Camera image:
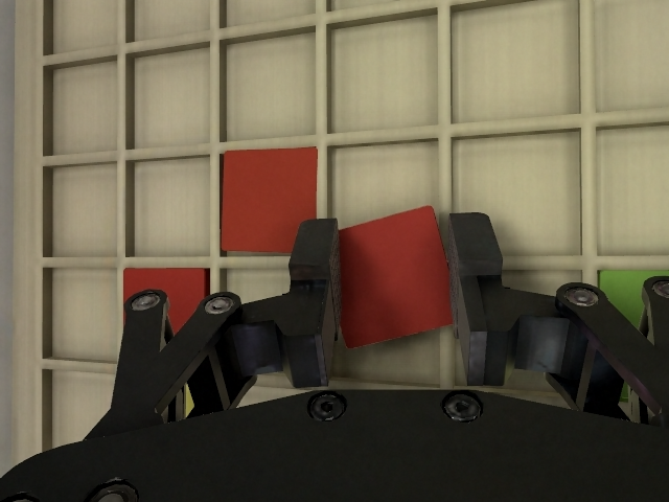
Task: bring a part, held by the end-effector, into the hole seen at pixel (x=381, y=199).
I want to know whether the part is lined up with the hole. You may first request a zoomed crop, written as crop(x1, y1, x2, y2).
crop(180, 90, 590, 500)
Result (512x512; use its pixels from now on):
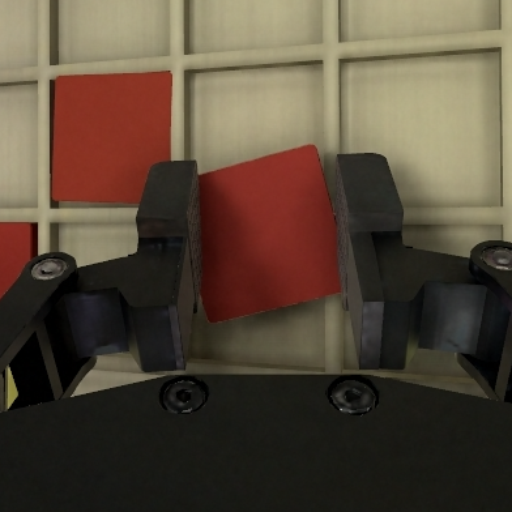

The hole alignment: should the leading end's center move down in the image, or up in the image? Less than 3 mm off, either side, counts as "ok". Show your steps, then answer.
Leading end at (260, 232), hole at (251, 136)
Gap along the axis ≈ 5.7 mm
Pushed straight in, it lands at (267, 231)
Its miss has a component of 95.7 px down in the image
Scale that way ≈ 5.42 px/mm
Offset = 95.7 / 5.42 = 17.7 mm
Final answer: Up

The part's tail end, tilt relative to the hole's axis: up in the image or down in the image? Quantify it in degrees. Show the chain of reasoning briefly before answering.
Leading end at (260, 232)
10 mm back along its center line: (260, 243)
If it were straight, that would be at (247, 234)
The difference has a component of 8.1 px down in the image
At about 6.21 px/mm, that's 8.1 / 6.21 = 1.3 mm
Its tail end leans asin(1.3 / 10) = 7° that way, so its leading end points up in the image
Final answer: 7° down

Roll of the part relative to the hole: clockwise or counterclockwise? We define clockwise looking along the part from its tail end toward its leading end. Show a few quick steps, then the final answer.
Across its leading end, its midline runs from (190, 251) to (333, 214)
Matched to the hole, that would run from (188, 233) to (335, 231)
So it's rolled about 14° counterclockwise
Final answer: Counterclockwise

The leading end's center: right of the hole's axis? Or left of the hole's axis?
Right

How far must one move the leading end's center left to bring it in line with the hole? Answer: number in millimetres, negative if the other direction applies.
3.0

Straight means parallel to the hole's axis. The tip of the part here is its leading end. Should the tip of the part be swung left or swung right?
It should be swung right.

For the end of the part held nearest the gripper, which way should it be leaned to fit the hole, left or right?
left

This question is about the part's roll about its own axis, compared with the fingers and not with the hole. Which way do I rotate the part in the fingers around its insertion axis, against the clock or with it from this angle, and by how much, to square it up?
With the clock, 13°

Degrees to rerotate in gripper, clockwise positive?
+13°

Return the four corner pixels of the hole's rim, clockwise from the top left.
(183, 69), (323, 58), (325, 208), (183, 208)

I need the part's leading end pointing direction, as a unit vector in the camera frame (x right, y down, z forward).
[0.11, -0.12, 0.99]
